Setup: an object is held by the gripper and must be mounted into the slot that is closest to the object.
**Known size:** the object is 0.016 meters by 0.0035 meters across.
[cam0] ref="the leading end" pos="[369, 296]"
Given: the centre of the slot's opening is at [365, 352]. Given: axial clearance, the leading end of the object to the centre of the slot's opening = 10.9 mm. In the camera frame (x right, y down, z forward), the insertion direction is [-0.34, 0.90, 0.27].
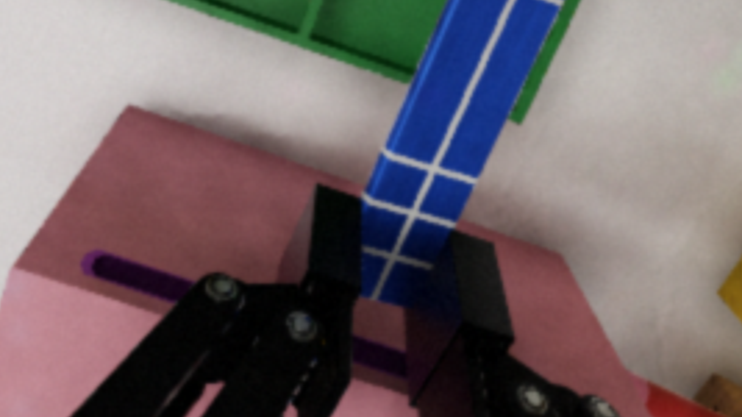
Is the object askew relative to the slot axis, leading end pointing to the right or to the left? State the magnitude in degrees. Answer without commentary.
0 degrees
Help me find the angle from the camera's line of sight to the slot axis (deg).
55 degrees
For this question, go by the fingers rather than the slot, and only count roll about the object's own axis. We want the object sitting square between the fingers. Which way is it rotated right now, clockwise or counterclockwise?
Right now it's rotated counterclockwise, by 8°.
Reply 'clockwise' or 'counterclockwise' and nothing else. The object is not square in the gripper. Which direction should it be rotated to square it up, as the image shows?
clockwise
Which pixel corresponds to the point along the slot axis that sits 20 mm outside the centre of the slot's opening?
[411, 253]
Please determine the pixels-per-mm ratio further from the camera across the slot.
3.6
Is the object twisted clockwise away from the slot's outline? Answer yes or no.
No
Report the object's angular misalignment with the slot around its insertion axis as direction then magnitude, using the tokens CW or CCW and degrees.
CCW 8
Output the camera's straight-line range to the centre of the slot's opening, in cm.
13.5 cm
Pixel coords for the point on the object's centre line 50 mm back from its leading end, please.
[498, 15]
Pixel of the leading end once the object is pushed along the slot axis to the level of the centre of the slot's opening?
[345, 349]
